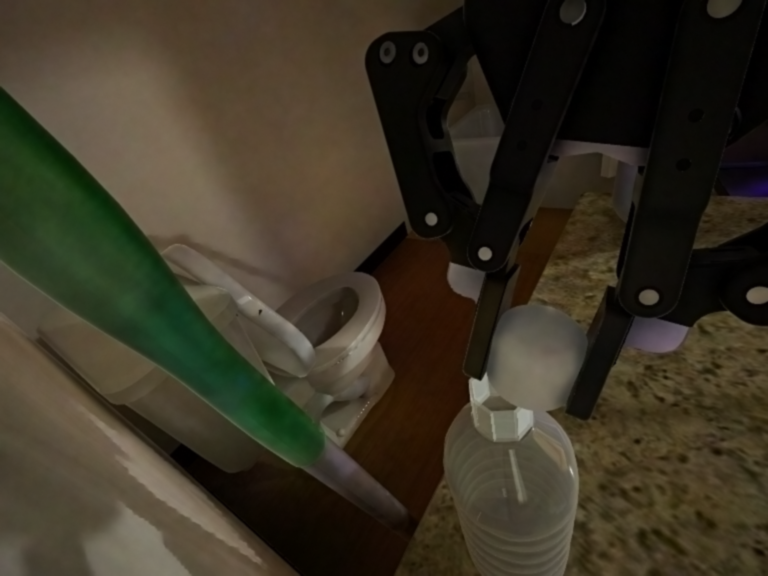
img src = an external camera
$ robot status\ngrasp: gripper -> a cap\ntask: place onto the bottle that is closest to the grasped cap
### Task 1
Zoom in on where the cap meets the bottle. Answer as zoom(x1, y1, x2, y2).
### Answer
zoom(420, 260, 620, 460)
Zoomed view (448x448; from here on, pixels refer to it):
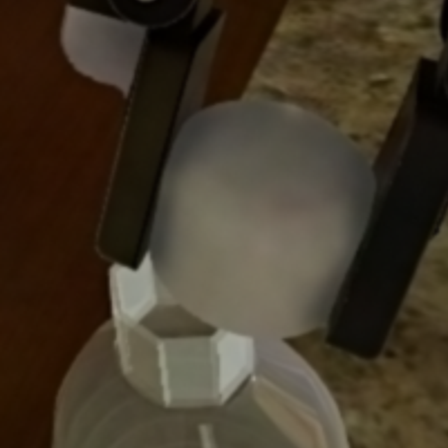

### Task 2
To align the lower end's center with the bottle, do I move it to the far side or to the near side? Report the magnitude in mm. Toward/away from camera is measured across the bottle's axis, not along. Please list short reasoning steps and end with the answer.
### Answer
Lower end at [243, 255], bottle at [177, 286]
Gap along the axis ≈ 9.5 mm
Pushed straight on, it lands at [244, 293]
Its miss has a component of 4.6 px to the near side
Scale that way ≈ 5.17 px/mm
Offset = 4.6 / 5.17 = 0.9 mm
Answer: 0.9 mm to the far side

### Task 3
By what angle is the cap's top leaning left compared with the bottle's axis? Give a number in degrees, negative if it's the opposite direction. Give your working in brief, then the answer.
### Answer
Lower end at [243, 255]
20 mm back along its center line: [270, 168]
If it were straight, that would be at [241, 165]
The difference has a component of 28.7 px right
At about 7.76 px/mm, that's 28.7 / 7.76 = 3.7 mm
Its top leans asin(3.7 / 20) = 11° that way, so its lower end points left
Answer: -11

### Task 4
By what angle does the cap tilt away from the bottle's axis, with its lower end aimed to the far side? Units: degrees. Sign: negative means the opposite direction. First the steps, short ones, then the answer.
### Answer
Lower end at [243, 255]
20 mm back along its center line: [270, 168]
If it were straight, that would be at [241, 165]
The difference has a component of 2.2 px to the near side
At about 5.31 px/mm, that's 2.2 / 5.31 = 0.4 mm
Its top leans asin(0.4 / 20) = 1° that way, so its lower end points to the far side
Answer: 1

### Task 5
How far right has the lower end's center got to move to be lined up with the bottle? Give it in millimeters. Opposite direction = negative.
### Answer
-10.3

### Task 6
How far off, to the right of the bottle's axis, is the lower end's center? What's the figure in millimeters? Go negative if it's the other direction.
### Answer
10.3

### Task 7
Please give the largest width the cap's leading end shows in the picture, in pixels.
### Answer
205

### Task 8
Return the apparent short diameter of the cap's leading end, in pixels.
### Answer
146

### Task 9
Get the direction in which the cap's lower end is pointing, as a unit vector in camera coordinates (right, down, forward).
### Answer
[0.07, 0.75, 0.65]
